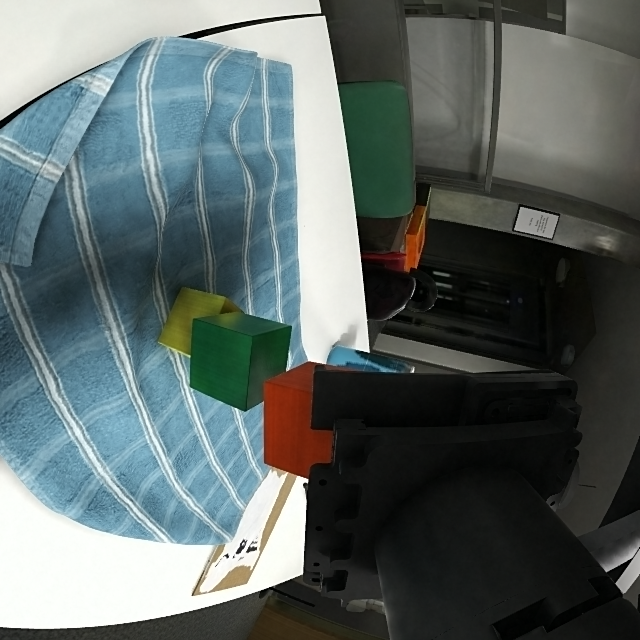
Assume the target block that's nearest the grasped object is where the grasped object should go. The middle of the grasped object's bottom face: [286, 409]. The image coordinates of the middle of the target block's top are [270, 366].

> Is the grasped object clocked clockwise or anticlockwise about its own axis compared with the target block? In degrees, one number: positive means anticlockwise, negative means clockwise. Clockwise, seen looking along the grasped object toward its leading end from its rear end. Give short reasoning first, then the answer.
Across its leading end, its midline runs from [285, 445] to [288, 369]
Matched to the target block, that would run from [285, 445] to [288, 369]
So it's rolled about 0°
Answer: 0
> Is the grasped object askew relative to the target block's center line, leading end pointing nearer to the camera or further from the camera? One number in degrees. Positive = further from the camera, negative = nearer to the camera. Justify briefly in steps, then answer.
Leading end at [286, 409]
10 mm back along its center line: [301, 413]
If it were straight, that would be at [301, 415]
The difference has a component of 0.5 px nearer to the camera
At about 0.6 px/mm, that's 0.5 / 0.6 = 0.8 mm
Its rear end leans asin(0.8 / 10) = 5° that way, so its leading end points further from the camera
Answer: 5
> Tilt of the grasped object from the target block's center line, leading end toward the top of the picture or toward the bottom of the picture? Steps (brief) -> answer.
Leading end at [286, 409]
10 mm back along its center line: [301, 413]
If it were straight, that would be at [301, 415]
The difference has a component of 1.2 px toward the top of the picture
At about 1.7 px/mm, that's 1.2 / 1.7 = 0.7 mm
Its rear end leans asin(0.7 / 10) = 4° that way, so its leading end points toward the bottom of the picture
Answer: Down
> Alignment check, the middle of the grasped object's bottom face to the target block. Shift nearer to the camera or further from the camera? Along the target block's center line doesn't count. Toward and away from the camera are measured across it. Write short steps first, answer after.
Leading end at [286, 409], target block at [270, 366]
Gap along the axis ≈ 26.0 mm
Pushed straight on, it lands at [250, 396]
Its miss has a component of 9.2 px nearer to the camera
Scale that way ≈ 0.74 px/mm
Offset = 9.2 / 0.74 = 12.4 mm
Answer: Further
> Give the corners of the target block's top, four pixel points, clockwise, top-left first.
[252, 336], [292, 325], [284, 389], [245, 413]
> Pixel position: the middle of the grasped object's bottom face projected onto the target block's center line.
[305, 377]
